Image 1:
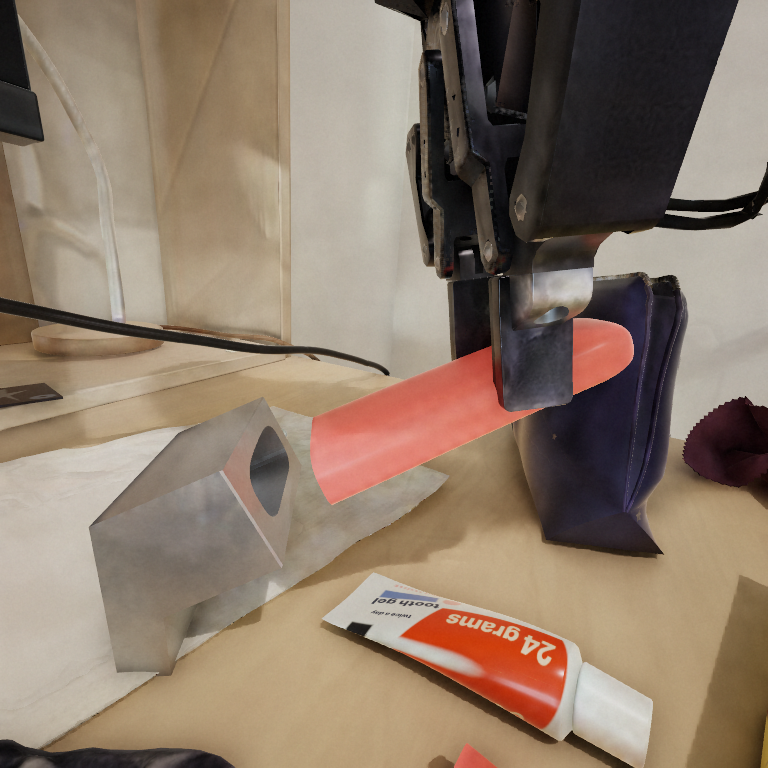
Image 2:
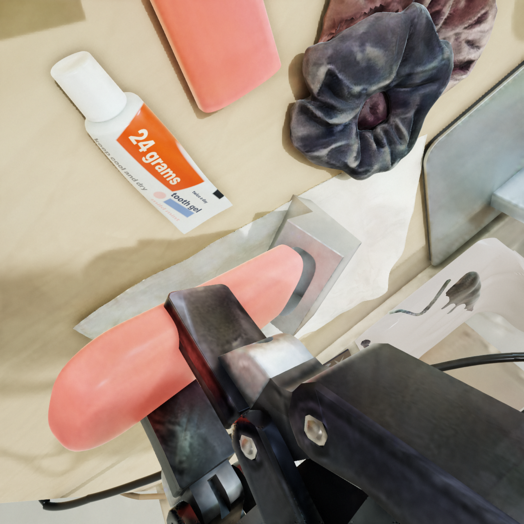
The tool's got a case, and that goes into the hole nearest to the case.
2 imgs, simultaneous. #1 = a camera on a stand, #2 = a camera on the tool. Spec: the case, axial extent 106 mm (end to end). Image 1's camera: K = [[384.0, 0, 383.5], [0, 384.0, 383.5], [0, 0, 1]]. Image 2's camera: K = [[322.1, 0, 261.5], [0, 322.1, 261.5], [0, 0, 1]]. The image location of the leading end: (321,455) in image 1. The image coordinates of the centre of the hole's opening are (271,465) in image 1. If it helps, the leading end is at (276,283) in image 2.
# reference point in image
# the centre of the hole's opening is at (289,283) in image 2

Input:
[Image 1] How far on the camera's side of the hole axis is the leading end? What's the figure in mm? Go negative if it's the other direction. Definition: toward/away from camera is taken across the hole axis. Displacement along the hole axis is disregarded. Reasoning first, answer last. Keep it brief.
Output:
Image 1: leading end at (321,455), hole at (271,465)
Image 2: leading end at (276,283), hole at (289,283)
Let g be the gap along the axis, d the offset away from image 1's camera, and s the offset downward in image 1
s ≈ 3.7 mm
In image 1 it looks 16.3 mm out along the axis: 0.94 g + 0.35 d = 16.3
In image 2 it looks 5.5 mm out along the axis: 0.51 g + 0.86 d - 0.03 s = 5.5
Solving: g = 19.1 mm, d = -4.8 mm
So: 4.8
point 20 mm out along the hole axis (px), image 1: (322,443)
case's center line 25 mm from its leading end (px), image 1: (388,426)
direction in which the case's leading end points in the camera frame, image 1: [-0.92, 0.40, 0.01]
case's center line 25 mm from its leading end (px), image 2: (250,300)
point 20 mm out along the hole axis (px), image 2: (273,294)
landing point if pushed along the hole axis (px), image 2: (292,273)
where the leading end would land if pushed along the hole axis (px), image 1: (270,477)
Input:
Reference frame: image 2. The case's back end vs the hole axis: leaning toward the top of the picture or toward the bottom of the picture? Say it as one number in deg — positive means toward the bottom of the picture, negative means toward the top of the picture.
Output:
0
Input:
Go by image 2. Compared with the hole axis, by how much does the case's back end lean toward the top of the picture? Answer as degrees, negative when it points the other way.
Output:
0
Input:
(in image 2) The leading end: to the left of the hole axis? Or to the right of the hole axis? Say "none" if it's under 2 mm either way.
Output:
none
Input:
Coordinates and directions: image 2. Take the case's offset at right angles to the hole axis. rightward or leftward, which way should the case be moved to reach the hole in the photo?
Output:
leftward
